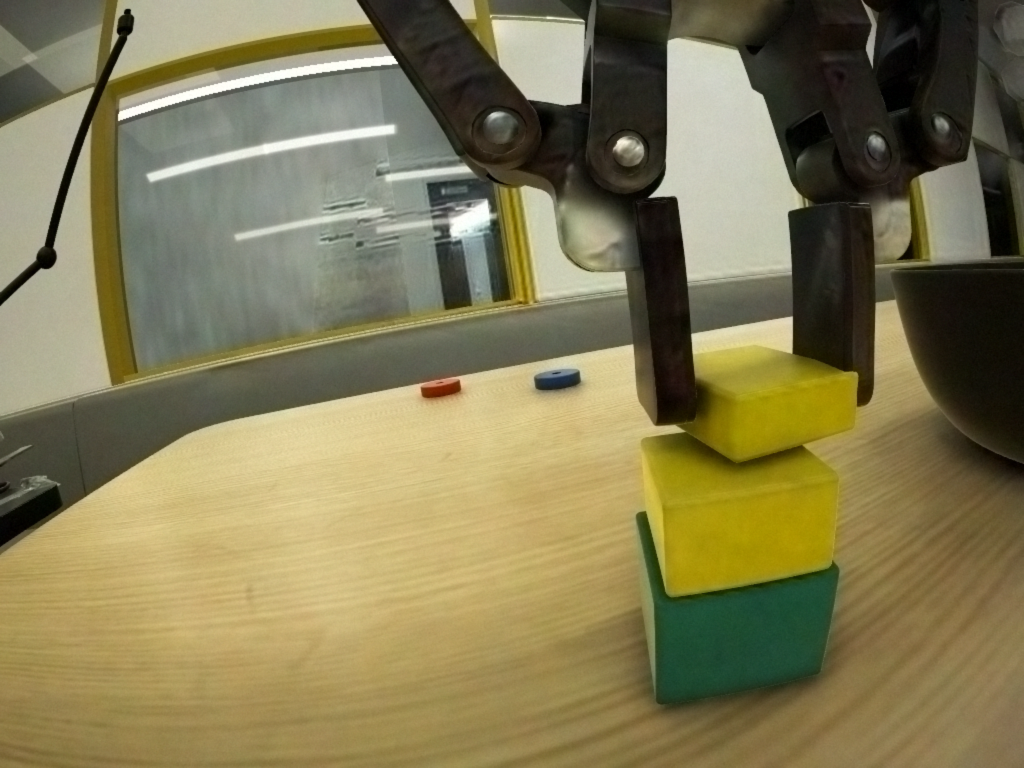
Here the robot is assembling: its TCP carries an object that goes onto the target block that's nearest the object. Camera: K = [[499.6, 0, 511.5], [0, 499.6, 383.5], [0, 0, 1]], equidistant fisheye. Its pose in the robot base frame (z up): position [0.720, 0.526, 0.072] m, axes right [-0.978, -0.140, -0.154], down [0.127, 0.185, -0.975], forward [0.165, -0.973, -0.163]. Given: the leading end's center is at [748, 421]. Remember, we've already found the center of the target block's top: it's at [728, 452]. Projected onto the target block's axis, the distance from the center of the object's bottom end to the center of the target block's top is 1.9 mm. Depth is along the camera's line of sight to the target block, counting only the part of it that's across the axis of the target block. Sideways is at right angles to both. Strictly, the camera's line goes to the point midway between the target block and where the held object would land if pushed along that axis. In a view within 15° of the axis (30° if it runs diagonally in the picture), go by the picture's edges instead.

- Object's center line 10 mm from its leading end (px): [748, 369]
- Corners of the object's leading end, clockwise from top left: [649, 412], [756, 390], [857, 430], [735, 466]
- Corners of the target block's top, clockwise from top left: [638, 436], [770, 417], [843, 472], [662, 503]
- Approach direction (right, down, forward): [0.15, 0.97, 0.16]
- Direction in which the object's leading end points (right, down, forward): [0.12, 0.97, 0.23]
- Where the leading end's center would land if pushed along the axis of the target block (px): [748, 430]
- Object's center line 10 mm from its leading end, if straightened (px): [745, 369]

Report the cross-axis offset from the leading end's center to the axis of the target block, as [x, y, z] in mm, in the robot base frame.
[7.1, 10.1, 0.0]

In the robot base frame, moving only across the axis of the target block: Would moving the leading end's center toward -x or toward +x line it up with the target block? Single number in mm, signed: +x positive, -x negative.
7

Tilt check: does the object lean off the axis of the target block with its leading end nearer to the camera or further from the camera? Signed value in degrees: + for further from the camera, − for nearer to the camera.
3

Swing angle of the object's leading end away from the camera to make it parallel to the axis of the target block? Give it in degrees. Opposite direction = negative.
-3

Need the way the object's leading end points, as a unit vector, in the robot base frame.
[0.04, -0.06, -1.00]

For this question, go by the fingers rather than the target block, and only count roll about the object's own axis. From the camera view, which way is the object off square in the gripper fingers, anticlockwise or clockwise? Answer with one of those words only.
anticlockwise

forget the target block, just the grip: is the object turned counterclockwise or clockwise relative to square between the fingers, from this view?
counterclockwise

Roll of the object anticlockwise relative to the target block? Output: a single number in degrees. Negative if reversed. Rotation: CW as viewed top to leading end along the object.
17

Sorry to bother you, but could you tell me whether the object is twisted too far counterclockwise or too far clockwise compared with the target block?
Counterclockwise

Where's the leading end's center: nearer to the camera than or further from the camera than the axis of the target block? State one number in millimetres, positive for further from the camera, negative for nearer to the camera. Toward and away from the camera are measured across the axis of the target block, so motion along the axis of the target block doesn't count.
12

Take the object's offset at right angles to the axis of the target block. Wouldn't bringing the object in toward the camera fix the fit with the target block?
Yes

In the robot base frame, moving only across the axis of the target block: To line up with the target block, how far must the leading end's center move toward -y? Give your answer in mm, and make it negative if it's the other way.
-10
